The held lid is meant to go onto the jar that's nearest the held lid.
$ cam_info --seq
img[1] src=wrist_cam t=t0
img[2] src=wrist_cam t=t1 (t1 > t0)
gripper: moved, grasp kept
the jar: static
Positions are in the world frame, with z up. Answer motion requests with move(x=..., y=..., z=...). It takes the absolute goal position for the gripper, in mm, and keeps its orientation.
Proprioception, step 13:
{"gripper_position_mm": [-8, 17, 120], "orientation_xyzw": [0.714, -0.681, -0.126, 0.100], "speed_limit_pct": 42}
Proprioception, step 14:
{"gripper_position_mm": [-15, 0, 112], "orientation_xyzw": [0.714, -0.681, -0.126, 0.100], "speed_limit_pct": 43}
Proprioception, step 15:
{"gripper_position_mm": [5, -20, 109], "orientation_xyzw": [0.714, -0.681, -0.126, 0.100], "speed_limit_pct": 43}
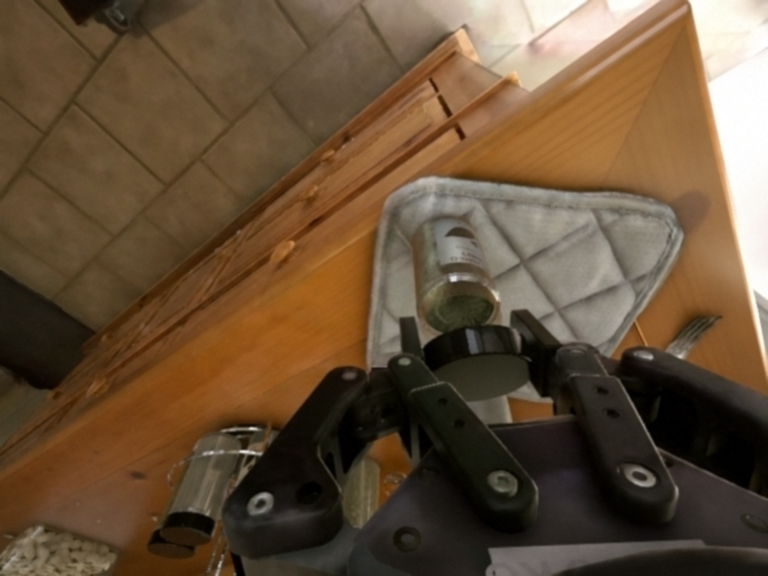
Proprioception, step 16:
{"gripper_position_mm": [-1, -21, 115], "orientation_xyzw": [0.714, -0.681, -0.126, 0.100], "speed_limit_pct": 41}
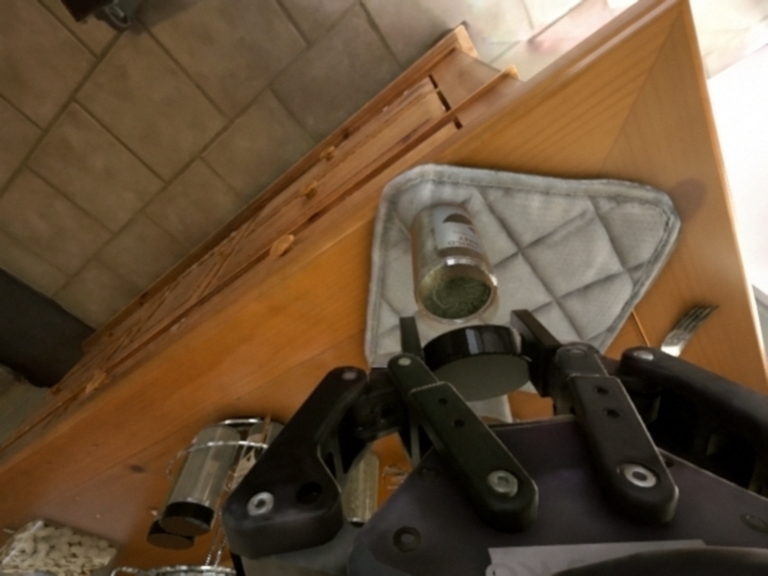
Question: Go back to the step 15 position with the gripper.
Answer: move(x=5, y=-20, z=109)
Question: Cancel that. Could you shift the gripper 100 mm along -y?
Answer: move(x=-1, y=-121, z=115)
